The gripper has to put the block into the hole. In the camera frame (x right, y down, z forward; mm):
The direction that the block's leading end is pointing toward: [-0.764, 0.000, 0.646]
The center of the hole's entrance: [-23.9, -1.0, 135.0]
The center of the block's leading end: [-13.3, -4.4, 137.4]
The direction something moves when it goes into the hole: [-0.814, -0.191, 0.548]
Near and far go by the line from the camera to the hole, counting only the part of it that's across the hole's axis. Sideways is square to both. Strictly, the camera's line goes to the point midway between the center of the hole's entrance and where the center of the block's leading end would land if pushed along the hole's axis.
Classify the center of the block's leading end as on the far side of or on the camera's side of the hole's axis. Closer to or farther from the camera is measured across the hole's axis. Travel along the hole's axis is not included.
far side

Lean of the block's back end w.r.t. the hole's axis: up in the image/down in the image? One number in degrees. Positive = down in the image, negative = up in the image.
-10

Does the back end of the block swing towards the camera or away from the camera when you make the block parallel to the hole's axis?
away

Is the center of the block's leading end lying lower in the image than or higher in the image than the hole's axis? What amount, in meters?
0.006 m higher
